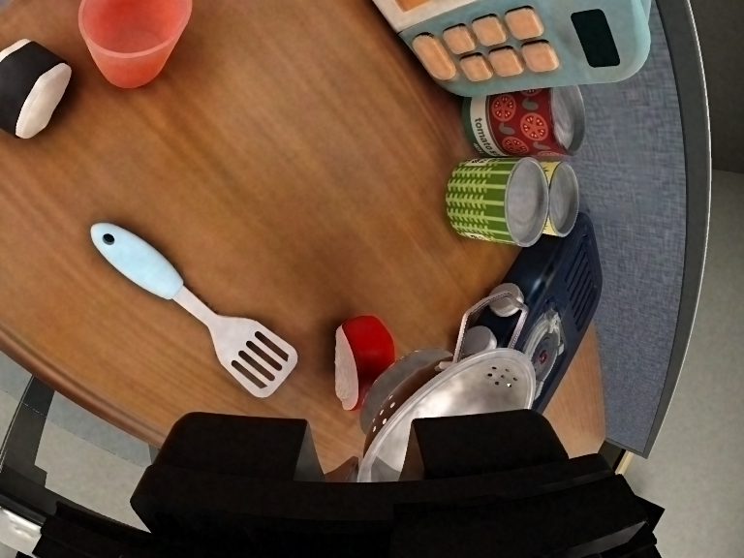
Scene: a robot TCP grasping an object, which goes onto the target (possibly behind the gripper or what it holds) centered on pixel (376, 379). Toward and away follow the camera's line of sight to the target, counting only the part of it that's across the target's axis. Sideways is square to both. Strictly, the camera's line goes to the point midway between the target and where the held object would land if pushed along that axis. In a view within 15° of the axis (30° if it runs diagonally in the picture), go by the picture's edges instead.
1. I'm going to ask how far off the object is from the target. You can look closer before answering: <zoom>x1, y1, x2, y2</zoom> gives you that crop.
<zoom>330, 310, 500, 480</zoom>
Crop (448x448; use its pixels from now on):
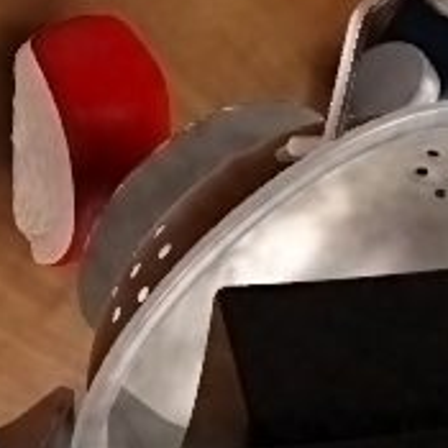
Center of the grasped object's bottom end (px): [217, 234]
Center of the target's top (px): [122, 184]
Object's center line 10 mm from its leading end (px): [246, 264]
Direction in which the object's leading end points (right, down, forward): [-0.46, -0.33, 0.82]
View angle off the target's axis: 46 degrees
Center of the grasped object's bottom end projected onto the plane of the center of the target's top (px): [129, 175]
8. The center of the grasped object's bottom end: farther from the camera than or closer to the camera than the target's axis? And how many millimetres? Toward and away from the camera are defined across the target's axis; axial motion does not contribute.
Farther, 0.2 mm
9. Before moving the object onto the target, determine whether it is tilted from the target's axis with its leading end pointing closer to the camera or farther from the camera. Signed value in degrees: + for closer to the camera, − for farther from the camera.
-1
